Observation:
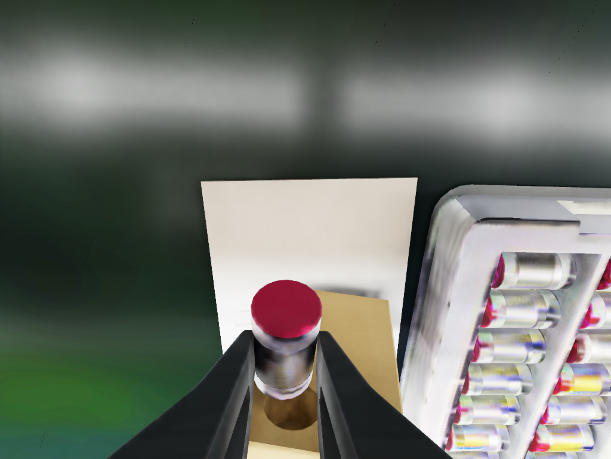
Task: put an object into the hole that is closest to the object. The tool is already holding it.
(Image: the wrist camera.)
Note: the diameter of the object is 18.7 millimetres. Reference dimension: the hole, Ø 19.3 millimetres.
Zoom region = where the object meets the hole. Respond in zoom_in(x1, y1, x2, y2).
zoom_in(160, 199, 420, 459)
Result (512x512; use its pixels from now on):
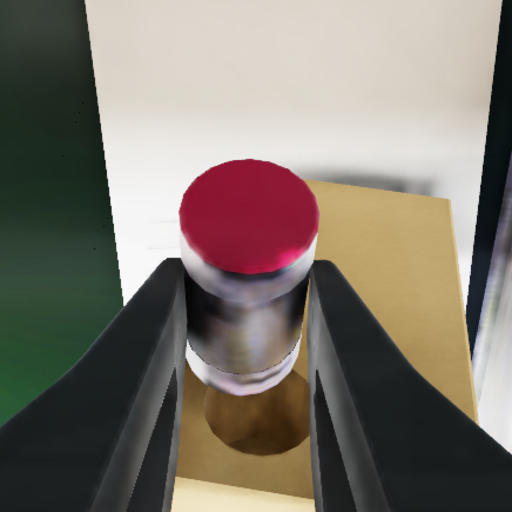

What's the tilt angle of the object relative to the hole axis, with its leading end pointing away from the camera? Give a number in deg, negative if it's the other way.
16

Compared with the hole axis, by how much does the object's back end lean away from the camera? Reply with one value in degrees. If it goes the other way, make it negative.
-16

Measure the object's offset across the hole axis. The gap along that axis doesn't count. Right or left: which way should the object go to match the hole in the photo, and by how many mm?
Right, 4.1 mm

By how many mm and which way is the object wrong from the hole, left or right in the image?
4.1 mm left

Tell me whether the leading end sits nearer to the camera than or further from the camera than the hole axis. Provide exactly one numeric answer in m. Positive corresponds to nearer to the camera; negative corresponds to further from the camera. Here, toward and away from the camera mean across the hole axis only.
0.0000
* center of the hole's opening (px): (261, 404)
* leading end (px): (241, 339)
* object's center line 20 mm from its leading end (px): (246, 269)
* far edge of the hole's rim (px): (264, 360)
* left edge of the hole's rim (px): (203, 400)
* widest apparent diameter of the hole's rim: 115 px
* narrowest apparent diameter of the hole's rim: 95 px
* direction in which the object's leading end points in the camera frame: [-0.07, 0.75, 0.66]
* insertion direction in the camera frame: [-0.08, 0.90, 0.43]
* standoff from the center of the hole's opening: 0.0143 m
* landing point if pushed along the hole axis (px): (236, 402)
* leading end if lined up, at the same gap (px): (267, 341)
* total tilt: 16°
